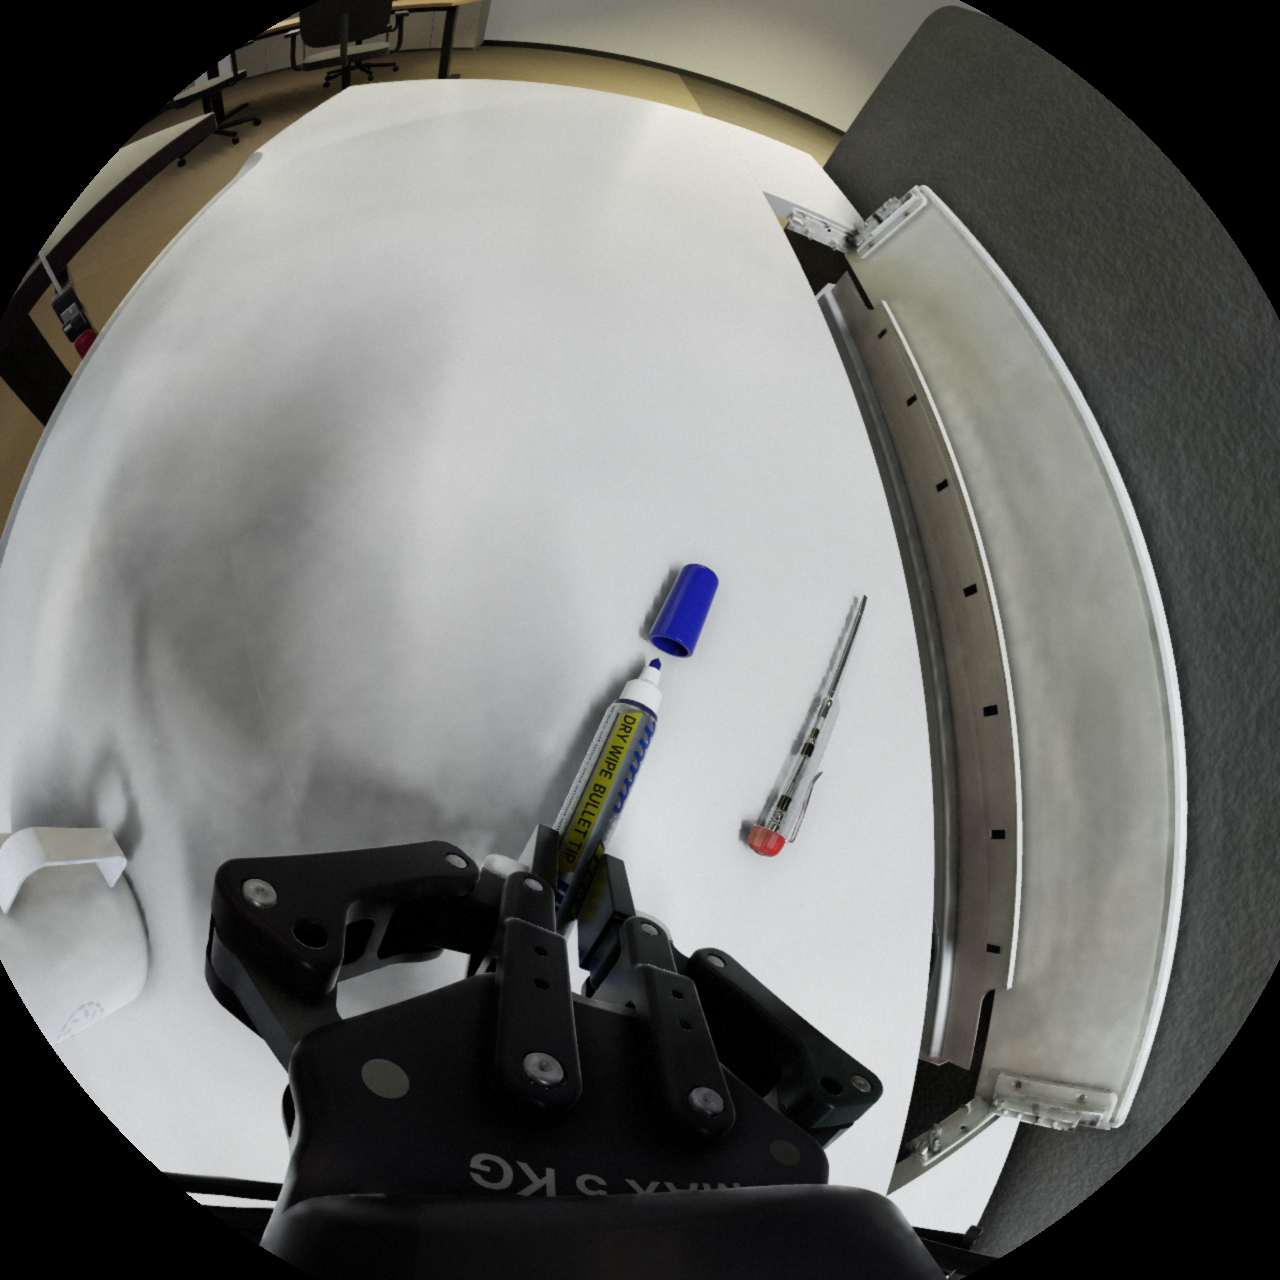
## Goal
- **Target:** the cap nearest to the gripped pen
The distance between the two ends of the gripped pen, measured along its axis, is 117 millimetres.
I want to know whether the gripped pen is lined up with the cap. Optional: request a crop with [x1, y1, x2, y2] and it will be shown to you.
[600, 620, 720, 740]
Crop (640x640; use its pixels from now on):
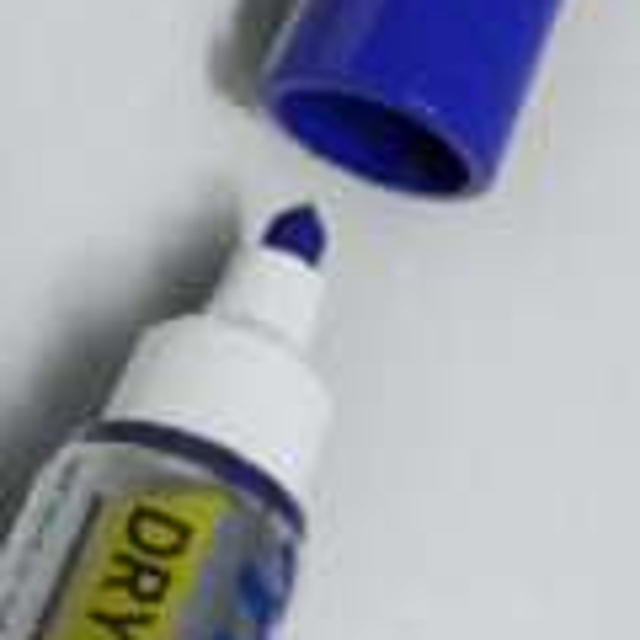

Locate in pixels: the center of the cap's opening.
(373, 141)

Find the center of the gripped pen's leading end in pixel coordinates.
(312, 199)

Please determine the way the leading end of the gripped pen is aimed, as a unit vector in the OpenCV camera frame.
[0.36, -0.77, 0.53]

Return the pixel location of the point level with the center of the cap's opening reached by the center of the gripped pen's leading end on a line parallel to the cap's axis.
(347, 119)

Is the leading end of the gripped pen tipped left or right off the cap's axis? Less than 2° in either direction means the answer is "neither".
neither

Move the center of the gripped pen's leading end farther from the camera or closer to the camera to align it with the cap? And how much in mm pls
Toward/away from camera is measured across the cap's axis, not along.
farther, 1.9 mm

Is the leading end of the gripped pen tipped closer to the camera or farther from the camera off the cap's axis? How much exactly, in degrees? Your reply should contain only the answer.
farther, 12°

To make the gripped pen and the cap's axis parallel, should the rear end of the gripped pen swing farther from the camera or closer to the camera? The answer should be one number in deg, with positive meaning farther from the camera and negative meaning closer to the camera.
12
